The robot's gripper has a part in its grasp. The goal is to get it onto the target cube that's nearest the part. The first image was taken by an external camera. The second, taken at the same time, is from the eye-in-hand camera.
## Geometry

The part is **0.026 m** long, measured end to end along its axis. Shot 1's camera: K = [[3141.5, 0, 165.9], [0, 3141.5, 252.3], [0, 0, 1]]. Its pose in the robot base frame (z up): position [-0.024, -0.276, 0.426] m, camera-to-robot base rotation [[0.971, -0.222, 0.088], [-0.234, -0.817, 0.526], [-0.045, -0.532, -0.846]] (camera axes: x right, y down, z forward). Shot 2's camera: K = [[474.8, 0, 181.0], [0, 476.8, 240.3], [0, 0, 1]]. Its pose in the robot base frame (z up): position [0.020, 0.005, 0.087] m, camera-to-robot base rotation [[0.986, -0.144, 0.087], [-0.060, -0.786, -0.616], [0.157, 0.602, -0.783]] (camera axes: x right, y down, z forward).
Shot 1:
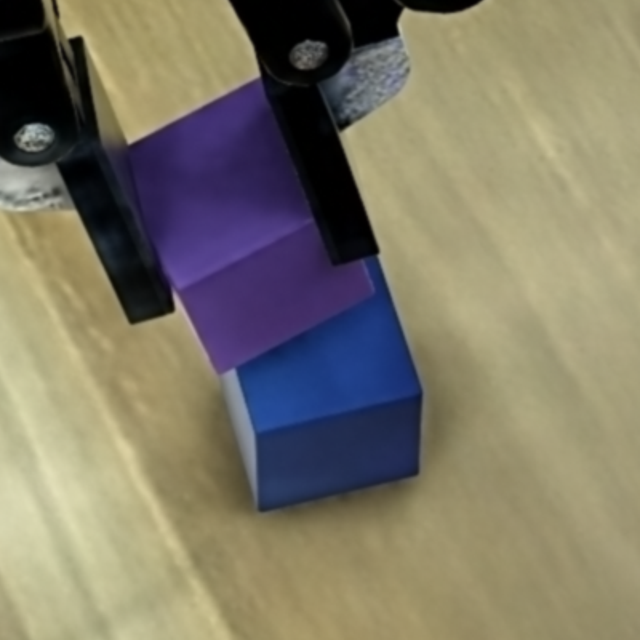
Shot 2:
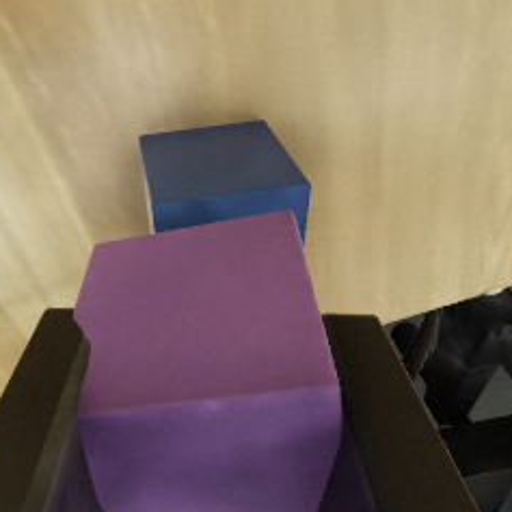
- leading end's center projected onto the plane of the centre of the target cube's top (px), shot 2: (192,238)
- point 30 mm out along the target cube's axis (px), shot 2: (292,413)
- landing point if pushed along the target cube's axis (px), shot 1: (262,320)
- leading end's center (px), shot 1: (260,270)
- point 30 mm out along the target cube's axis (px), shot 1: (316,231)
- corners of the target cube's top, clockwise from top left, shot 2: (150,205), (314,182), (298,299), (164,321)
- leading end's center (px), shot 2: (209,298)
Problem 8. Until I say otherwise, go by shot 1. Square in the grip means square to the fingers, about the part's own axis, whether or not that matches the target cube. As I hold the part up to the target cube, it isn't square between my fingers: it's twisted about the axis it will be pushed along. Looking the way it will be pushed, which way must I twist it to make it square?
Clockwise
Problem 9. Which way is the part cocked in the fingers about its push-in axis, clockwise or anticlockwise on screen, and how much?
anticlockwise, 13°
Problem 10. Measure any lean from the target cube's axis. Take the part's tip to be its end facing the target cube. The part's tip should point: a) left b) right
a
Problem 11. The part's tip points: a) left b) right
b
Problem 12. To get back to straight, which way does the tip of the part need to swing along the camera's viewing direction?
Toward the camera
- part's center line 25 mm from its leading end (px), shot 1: (221,181)
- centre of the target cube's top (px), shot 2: (233,257)
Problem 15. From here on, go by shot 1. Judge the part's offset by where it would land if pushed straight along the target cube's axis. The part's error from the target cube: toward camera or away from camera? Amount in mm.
Away from camera, 4 mm.
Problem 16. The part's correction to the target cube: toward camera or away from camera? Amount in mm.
Toward camera, 4 mm.
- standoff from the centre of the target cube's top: 14 mm
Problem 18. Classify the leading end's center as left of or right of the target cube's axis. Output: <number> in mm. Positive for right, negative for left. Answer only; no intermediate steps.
-8
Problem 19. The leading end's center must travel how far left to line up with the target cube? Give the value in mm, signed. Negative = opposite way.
-8
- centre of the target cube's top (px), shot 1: (317,340)
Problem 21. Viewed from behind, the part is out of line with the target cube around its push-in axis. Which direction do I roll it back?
Clockwise
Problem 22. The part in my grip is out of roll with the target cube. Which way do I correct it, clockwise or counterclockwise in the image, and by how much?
Clockwise, by 10°.
